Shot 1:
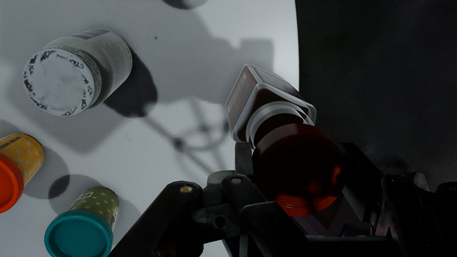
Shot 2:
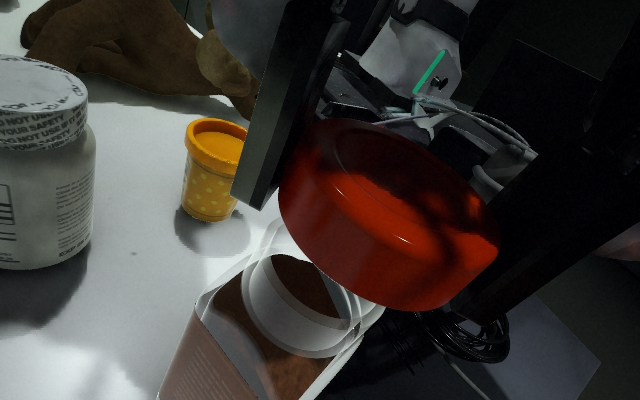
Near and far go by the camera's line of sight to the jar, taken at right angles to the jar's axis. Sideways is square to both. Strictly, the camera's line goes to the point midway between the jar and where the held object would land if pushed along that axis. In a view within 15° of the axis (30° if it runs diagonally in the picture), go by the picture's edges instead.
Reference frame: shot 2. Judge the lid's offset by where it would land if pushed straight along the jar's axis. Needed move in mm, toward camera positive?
-3.4 mm
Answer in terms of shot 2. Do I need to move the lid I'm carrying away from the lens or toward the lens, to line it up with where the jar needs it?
I need to move it away from the lens.
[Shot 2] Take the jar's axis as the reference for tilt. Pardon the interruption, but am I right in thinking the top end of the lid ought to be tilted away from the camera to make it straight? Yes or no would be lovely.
Yes
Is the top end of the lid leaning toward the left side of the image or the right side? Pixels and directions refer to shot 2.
Left side
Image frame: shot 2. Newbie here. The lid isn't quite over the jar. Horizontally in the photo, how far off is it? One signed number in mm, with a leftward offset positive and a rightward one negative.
-2.6 mm
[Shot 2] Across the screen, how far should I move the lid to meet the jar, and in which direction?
2.6 mm to the left
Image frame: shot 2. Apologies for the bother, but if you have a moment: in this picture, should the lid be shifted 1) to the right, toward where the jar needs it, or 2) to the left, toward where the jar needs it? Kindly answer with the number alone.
2
